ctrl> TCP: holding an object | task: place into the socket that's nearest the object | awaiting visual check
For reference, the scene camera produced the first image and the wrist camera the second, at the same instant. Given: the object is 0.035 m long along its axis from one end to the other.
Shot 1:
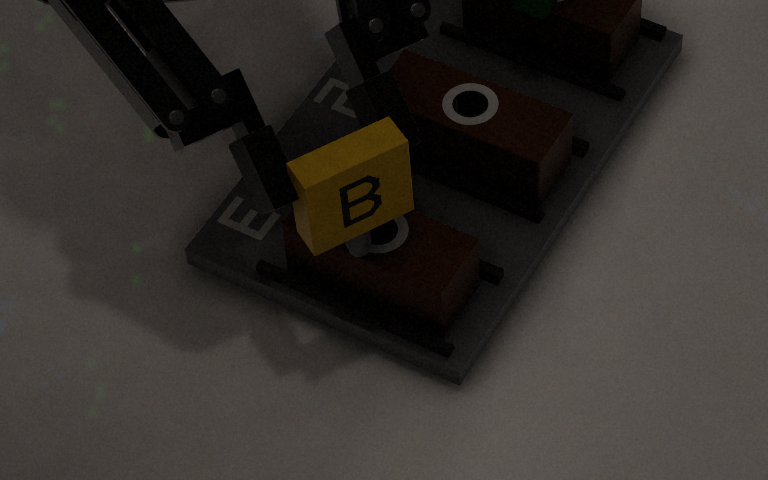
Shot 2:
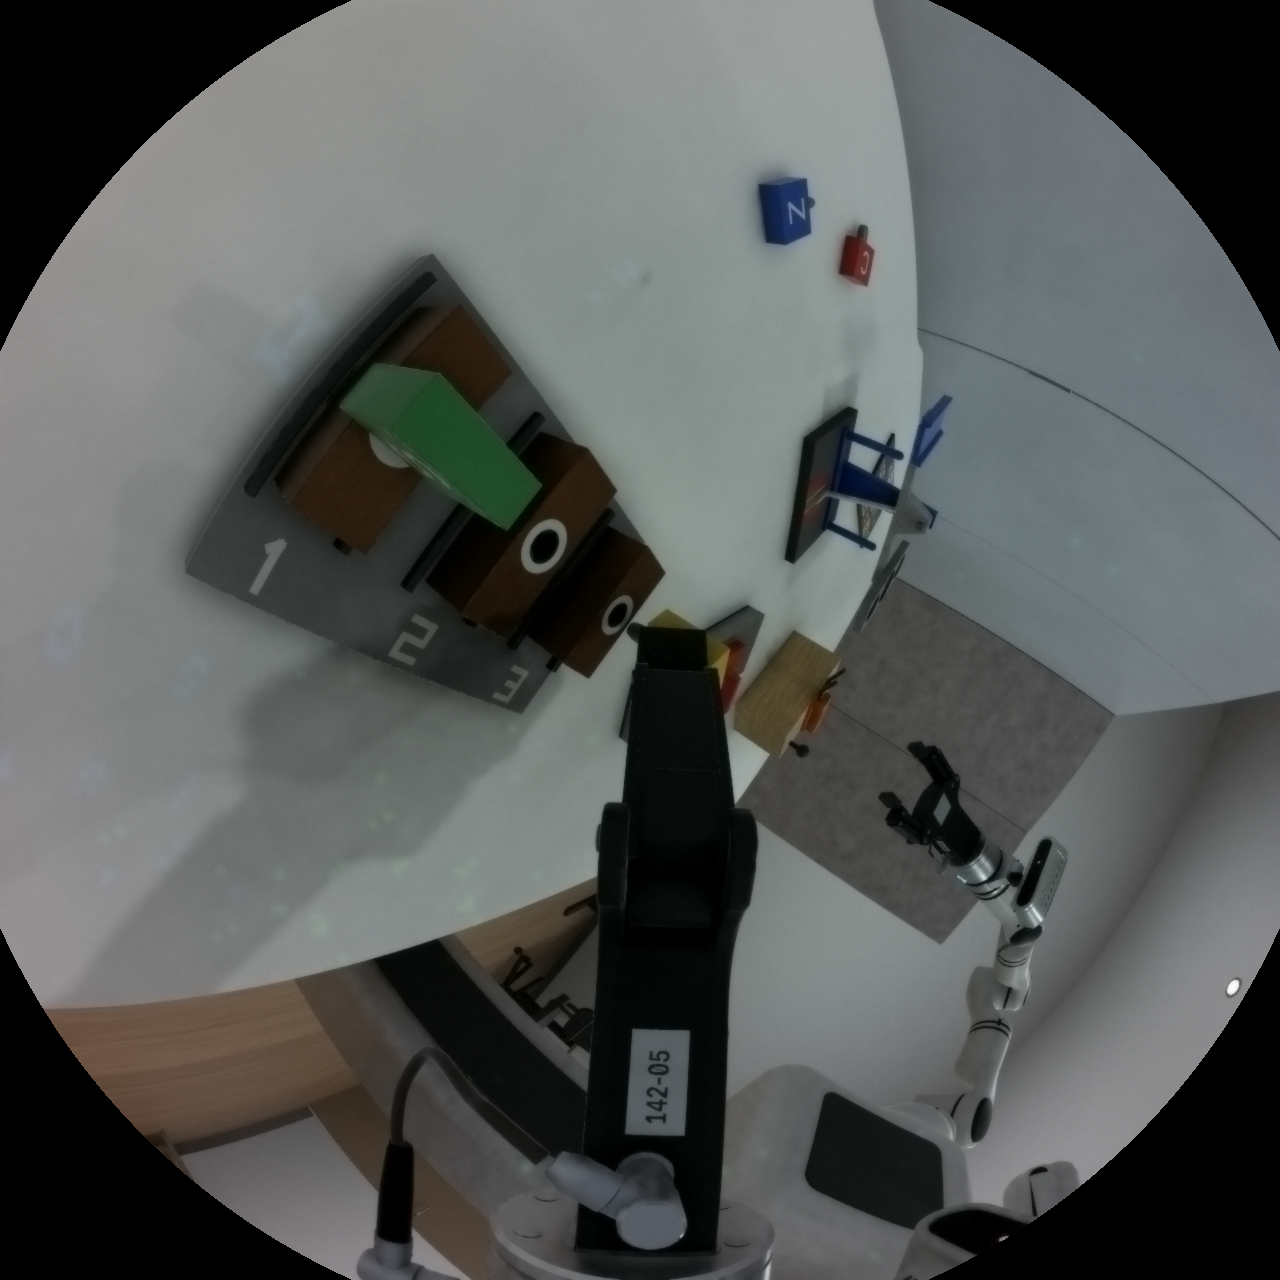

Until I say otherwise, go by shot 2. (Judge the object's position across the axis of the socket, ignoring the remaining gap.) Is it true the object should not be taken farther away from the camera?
Yes

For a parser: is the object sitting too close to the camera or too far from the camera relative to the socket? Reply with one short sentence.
It is too far from the camera.

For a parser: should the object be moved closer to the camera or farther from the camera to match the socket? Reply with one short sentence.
It should be moved closer to the camera.

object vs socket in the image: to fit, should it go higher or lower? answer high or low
high

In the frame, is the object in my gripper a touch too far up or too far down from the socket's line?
down
